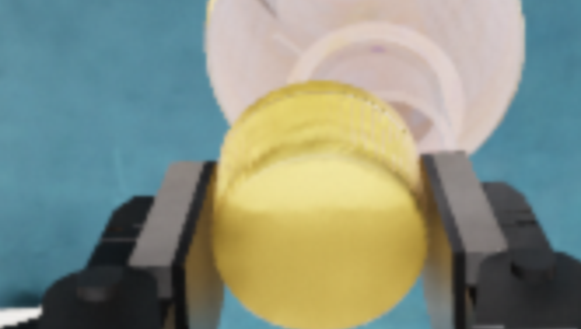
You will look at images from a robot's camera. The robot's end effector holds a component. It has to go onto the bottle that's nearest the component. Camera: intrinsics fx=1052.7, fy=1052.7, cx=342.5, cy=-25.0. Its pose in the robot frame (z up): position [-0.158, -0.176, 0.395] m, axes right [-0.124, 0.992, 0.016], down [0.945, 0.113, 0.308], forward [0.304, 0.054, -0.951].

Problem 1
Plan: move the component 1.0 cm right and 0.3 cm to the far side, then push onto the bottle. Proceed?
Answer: Yes. It's already straight, so go ahead.
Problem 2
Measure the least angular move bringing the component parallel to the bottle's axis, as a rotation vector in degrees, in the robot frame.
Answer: [1, -1, 0]
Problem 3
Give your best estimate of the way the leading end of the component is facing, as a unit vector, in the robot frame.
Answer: [-0.02, -0.02, -1.00]
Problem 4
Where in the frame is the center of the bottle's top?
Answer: [380, 161]
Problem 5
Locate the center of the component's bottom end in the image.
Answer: [318, 171]
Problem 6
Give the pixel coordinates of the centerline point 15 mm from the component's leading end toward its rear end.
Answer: [320, 225]
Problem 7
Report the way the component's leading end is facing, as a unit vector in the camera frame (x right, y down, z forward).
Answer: [-0.04, -0.33, 0.94]
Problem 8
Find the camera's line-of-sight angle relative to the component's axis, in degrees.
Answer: 29.5
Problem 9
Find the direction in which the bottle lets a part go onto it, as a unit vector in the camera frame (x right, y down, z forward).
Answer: [-0.02, -0.31, 0.95]
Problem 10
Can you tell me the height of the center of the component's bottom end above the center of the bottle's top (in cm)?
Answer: 0.7
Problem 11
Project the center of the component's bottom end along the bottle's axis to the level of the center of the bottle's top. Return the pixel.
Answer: [319, 149]
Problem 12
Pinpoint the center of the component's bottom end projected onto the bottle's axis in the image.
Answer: [382, 184]
